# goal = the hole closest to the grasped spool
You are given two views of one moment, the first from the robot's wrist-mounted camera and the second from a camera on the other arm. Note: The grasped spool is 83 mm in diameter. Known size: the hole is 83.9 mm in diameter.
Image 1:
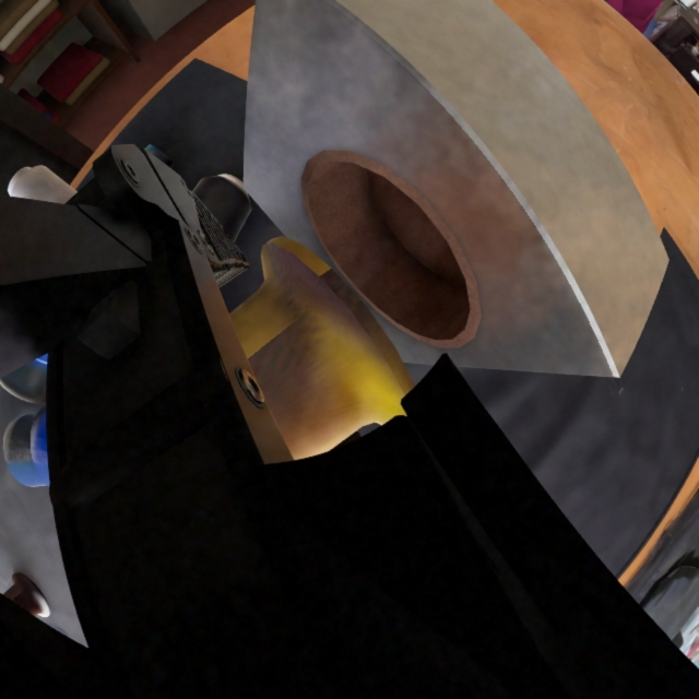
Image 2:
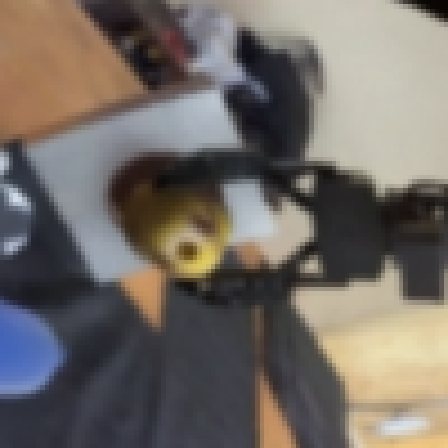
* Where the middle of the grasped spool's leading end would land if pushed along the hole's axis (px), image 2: (172, 211)
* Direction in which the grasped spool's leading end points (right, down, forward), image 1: [0.76, -0.60, 0.24]
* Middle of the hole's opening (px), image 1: (380, 258)
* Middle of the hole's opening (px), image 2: (165, 200)
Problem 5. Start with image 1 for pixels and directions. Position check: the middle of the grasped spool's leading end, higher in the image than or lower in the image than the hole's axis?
Lower
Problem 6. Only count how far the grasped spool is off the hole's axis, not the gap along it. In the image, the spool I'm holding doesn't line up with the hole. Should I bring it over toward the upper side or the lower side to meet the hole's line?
upper
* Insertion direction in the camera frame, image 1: [0.72, -0.66, 0.21]
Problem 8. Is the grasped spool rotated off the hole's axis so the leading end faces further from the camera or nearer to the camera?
Further
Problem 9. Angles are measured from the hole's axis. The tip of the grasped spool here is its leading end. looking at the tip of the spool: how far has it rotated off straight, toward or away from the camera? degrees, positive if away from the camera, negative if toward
+2°
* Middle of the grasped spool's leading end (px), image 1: (338, 337)
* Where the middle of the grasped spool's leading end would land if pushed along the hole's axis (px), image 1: (400, 281)
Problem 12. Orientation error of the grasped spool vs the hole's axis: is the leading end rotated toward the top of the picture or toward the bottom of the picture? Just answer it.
Down
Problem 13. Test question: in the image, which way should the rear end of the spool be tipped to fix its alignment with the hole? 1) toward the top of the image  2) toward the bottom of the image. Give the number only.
2
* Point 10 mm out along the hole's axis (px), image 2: (166, 203)
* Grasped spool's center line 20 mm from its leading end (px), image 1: (294, 371)
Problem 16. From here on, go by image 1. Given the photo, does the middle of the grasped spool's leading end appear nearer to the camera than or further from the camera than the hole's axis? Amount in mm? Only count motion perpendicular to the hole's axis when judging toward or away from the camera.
0.4 mm nearer
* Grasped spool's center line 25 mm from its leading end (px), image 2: (179, 230)
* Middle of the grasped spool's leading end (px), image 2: (176, 223)
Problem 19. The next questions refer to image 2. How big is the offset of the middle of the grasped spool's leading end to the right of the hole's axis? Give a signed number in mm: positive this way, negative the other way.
2.8
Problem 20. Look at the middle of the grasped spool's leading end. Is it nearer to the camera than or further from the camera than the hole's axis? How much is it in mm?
11.6 mm further
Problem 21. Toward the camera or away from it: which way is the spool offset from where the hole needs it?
Away
